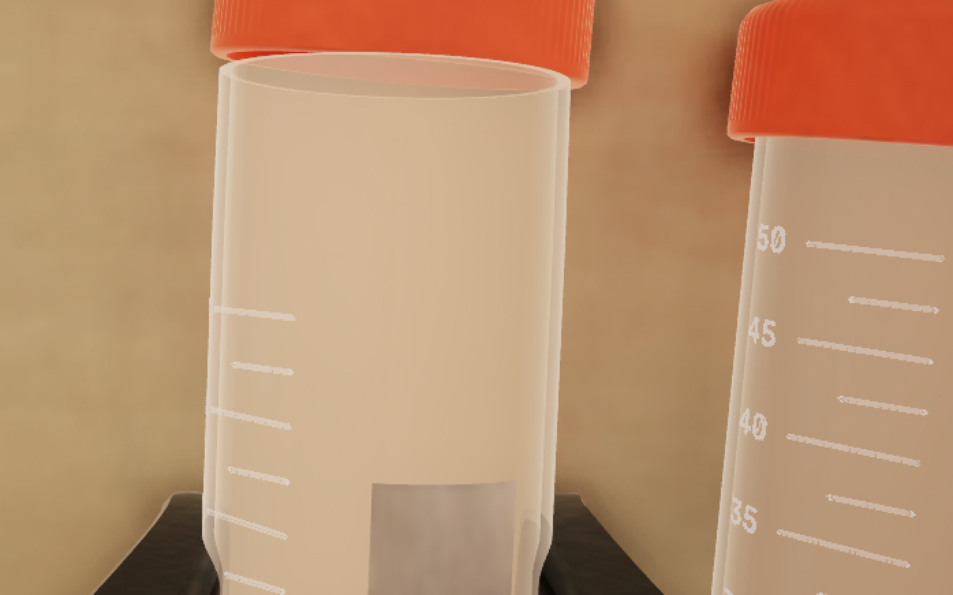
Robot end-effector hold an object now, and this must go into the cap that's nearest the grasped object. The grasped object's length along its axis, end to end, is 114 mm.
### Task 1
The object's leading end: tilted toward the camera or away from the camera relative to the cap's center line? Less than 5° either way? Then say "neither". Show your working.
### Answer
Leading end at (393, 78)
30 mm back along its center line: (379, 429)
If it were straight, that would be at (361, 424)
The difference has a component of 4.4 px toward the camera
At about 2.38 px/mm, that's 4.4 / 2.38 = 1.8 mm
Its rear end leans asin(1.8 / 30) = 3° that way, so its leading end points away from the camera
So: neither
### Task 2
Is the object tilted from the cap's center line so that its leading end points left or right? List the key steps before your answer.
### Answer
Leading end at (393, 78)
30 mm back along its center line: (379, 429)
If it were straight, that would be at (361, 424)
The difference has a component of 18.4 px right
At about 11.69 px/mm, that's 18.4 / 11.69 = 1.6 mm
Its rear end leans asin(1.6 / 30) = 3° that way, so its leading end points left
So: left
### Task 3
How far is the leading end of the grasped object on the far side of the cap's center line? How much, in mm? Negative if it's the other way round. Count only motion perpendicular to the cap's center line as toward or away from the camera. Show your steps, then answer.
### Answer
Leading end at (393, 78), cap at (396, 71)
Gap along the axis ≈ 1.3 mm
Pushed straight in, it lands at (394, 62)
Its miss has a component of 8.5 px toward the camera
Scale that way ≈ 0.84 px/mm
Offset = 8.5 / 0.84 = 10.1 mm
So: -10.1
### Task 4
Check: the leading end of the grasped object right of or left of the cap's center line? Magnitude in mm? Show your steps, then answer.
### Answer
Leading end at (393, 78), cap at (396, 71)
Gap along the axis ≈ 1.3 mm
Pushed straight in, it lands at (394, 62)
Its miss has a component of 2.6 px left
Scale that way ≈ 11.18 px/mm
Offset = 2.6 / 11.18 = 0.2 mm
So: left, 0.2 mm
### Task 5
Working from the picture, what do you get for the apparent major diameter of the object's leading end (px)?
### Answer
349 px
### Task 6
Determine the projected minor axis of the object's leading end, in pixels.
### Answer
45 px
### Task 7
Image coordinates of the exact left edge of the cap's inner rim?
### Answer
(225, 56)
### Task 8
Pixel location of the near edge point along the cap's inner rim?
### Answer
(398, 57)
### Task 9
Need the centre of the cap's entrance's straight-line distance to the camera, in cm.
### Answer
12.1 cm
